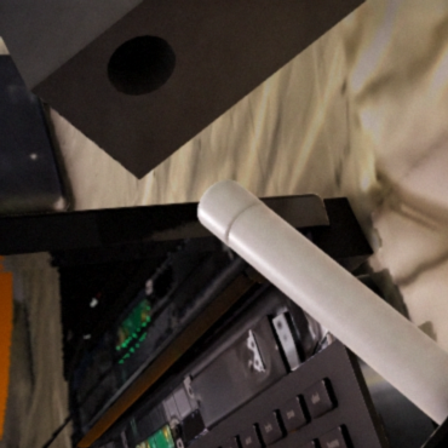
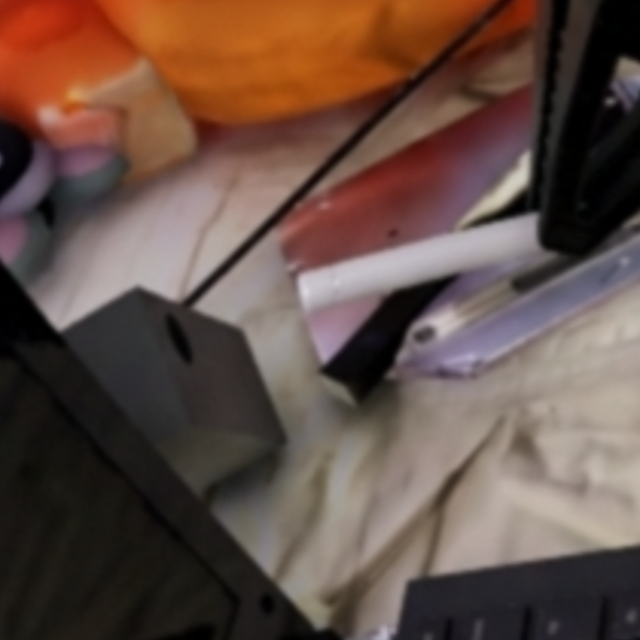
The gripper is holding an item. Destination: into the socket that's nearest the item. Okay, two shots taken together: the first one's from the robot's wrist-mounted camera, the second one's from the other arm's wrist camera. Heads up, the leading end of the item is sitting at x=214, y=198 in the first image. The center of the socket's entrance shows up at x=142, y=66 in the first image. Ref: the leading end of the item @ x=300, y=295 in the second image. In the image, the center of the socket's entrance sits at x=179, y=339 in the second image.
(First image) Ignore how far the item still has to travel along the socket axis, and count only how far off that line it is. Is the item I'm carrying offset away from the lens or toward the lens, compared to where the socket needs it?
It's offset away from the lens.

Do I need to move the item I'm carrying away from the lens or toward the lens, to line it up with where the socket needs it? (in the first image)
I need to move it toward the lens.
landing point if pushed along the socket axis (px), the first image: x=147, y=92

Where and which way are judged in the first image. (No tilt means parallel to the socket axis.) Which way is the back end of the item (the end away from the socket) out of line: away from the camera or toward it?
Away from the camera

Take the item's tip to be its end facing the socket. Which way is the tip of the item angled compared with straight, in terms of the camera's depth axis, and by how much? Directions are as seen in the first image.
Toward the camera, 7°
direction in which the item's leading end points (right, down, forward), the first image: [-0.73, -0.56, 0.39]
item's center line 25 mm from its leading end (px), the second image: x=392, y=269
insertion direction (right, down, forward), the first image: [-0.51, -0.67, 0.54]
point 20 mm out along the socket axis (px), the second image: x=243, y=302
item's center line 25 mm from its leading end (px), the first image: x=304, y=273
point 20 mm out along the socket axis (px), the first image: x=179, y=123
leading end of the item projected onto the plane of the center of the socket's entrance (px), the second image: x=183, y=359

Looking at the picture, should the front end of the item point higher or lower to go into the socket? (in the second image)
lower

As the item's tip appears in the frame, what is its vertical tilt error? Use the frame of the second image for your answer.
Tip tilted up
